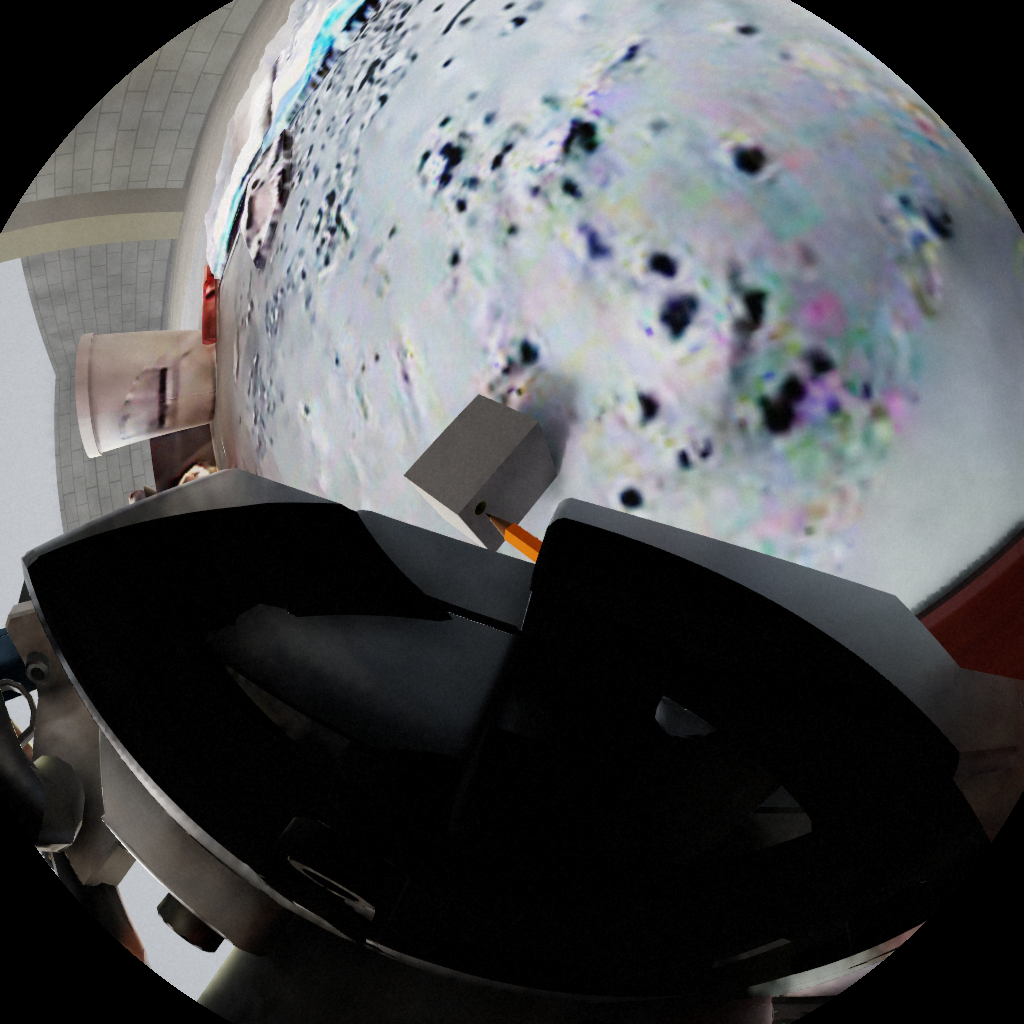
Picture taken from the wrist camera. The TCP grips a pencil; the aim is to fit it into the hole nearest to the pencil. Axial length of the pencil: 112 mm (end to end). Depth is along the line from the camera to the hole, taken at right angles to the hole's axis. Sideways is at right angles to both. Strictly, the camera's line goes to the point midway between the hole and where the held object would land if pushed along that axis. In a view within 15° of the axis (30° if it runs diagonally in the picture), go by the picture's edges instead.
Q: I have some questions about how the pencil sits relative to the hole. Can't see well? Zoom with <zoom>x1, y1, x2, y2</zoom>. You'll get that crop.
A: <zoom>460, 460, 560, 560</zoom>
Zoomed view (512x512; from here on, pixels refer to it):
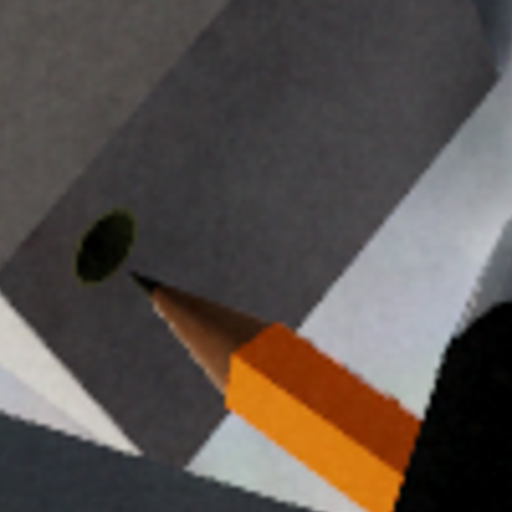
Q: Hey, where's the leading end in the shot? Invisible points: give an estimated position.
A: (130, 273)
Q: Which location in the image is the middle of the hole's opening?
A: (105, 247)
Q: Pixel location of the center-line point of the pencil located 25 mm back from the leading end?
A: (340, 424)
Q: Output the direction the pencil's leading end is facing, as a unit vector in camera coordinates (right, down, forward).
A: [-0.60, -0.40, 0.69]
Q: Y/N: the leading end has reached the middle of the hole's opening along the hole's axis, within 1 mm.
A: Yes
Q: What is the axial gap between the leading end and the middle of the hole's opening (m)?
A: 0.000 m
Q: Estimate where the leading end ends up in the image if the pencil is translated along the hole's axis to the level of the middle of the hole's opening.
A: (129, 272)
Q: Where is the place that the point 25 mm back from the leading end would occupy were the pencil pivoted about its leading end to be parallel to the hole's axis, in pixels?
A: (385, 445)
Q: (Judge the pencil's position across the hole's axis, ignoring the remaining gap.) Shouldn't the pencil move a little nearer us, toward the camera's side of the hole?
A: Yes
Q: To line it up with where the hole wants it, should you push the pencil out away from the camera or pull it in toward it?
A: Pull in
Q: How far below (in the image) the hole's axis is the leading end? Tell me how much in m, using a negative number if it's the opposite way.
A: 0.001
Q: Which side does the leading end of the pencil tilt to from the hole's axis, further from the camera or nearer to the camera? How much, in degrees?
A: Further, 14°
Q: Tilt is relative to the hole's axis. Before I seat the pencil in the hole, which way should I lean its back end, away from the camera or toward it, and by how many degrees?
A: Away from the camera, by 14 degrees.
